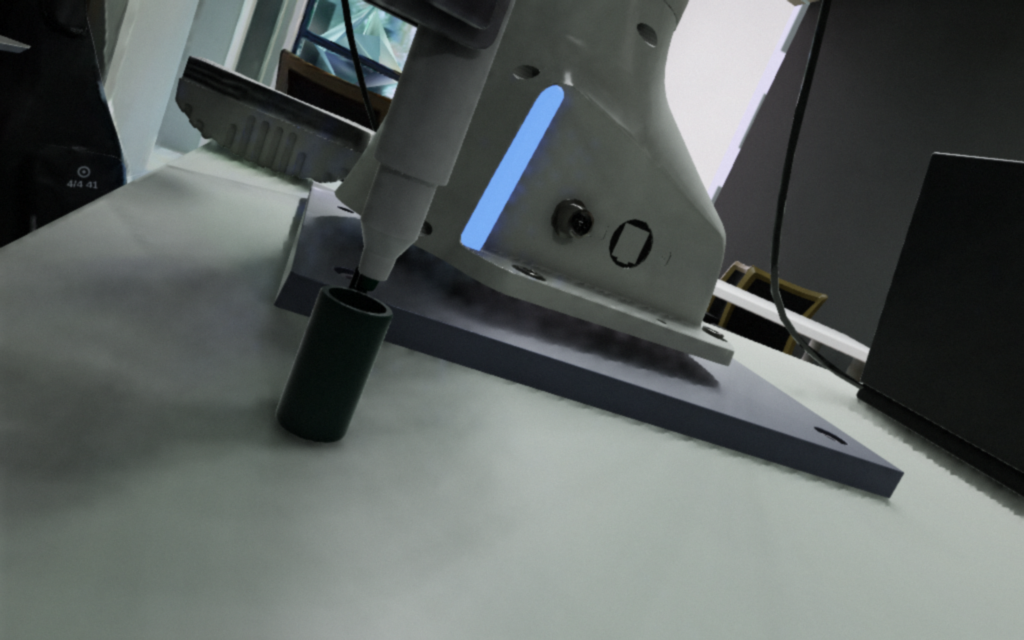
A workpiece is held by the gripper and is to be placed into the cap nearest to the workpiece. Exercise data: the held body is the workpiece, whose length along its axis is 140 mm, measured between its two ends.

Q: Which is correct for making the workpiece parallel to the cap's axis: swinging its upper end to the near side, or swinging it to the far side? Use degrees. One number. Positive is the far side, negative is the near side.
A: +5
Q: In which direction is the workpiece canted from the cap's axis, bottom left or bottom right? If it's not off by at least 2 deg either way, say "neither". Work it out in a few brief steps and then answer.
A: Bottom at (366, 290)
50 mm back along its center line: (441, 83)
If it were straight, that would be at (444, 85)
The difference has a component of 3.7 px left
At about 4.67 px/mm, that's 3.7 / 4.67 = 0.8 mm
Its upper end leans asin(0.8 / 50) = 1° that way, so its bottom points right
Final answer: neither
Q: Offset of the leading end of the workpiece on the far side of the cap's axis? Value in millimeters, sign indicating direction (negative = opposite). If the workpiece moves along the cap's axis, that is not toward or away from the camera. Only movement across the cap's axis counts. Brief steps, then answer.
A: Bottom at (366, 290), cap at (357, 300)
Gap along the axis ≈ 2.2 mm
Pushed straight in, it lands at (363, 298)
Its miss has a component of 4.2 px to the far side
Scale that way ≈ 1.05 px/mm
Offset = 4.2 / 1.05 = 4.0 mm
Final answer: +4.0
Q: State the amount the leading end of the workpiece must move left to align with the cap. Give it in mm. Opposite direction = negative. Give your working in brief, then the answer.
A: Bottom at (366, 290), cap at (357, 300)
Gap along the axis ≈ 2.2 mm
Pushed straight in, it lands at (363, 298)
Its miss has a component of 4.6 px right
Scale that way ≈ 4.37 px/mm
Offset = 4.6 / 4.37 = 1.1 mm
Final answer: +1.1
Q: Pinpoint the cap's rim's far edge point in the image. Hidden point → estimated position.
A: (360, 294)
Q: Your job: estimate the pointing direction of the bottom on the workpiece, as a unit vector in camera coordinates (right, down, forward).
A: [-0.38, 0.88, 0.27]
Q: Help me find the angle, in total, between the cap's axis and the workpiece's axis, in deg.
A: 5 deg
